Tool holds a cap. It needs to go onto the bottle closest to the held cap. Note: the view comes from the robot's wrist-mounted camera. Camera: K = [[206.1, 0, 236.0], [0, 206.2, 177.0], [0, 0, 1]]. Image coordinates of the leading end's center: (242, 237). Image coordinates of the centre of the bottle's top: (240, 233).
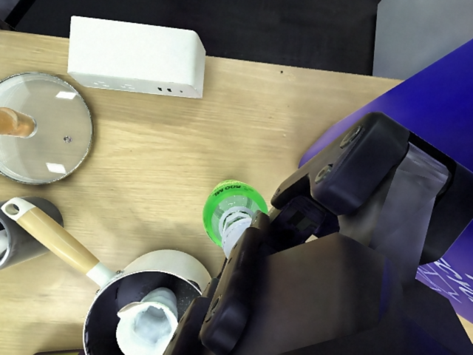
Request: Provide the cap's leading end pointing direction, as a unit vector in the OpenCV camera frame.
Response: [-0.37, -0.34, 0.86]
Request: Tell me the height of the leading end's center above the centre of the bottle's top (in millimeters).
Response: 9 mm
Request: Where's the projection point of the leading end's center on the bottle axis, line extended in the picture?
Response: (242, 237)
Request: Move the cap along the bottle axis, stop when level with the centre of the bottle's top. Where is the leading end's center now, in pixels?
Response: (241, 234)
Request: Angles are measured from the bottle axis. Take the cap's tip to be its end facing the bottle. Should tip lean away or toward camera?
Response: away
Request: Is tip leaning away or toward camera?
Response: toward
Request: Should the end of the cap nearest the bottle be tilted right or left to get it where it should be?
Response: right
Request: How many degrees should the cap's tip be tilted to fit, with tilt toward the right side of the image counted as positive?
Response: 12°
